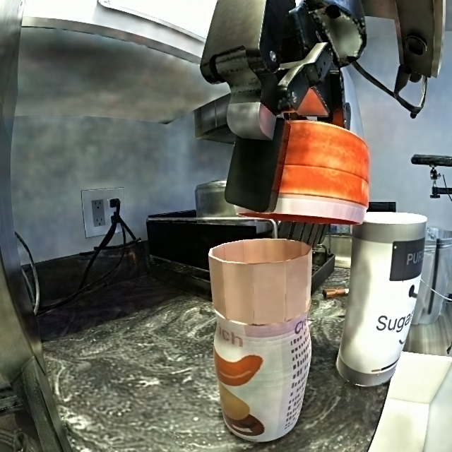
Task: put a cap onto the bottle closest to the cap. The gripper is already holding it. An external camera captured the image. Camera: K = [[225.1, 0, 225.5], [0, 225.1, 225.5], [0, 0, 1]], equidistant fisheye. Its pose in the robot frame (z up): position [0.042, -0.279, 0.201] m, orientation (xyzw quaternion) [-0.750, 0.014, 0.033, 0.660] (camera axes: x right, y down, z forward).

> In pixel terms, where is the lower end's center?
[298, 219]
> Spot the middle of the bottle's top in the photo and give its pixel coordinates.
[260, 248]
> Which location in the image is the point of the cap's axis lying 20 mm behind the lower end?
[301, 181]
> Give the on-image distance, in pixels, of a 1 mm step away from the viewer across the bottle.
0.4
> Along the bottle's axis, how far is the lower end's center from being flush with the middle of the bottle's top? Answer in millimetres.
19.5 mm
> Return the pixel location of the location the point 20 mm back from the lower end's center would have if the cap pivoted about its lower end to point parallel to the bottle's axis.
[297, 180]
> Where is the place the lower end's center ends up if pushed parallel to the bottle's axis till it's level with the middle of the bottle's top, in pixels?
[299, 255]
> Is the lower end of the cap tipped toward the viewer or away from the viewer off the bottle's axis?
toward
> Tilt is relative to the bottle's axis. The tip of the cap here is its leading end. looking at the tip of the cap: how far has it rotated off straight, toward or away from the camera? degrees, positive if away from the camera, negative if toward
-9°
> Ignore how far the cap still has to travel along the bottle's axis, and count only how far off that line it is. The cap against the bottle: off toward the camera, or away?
toward the camera
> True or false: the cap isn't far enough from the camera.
True
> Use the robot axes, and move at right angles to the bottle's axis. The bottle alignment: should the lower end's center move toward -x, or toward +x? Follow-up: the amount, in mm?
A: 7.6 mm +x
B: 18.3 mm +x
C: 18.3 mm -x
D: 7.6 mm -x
C
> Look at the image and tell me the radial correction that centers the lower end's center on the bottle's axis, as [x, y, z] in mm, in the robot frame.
[-18.3, 23.4, 0.0]
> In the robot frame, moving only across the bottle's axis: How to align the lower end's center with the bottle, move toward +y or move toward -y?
+y
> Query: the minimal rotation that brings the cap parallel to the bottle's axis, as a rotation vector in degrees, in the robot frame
[7, -8, 0]
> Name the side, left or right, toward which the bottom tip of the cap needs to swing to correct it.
right
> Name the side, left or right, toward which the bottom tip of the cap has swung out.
left
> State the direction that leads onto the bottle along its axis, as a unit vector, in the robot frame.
[0.00, 0.00, -1.00]
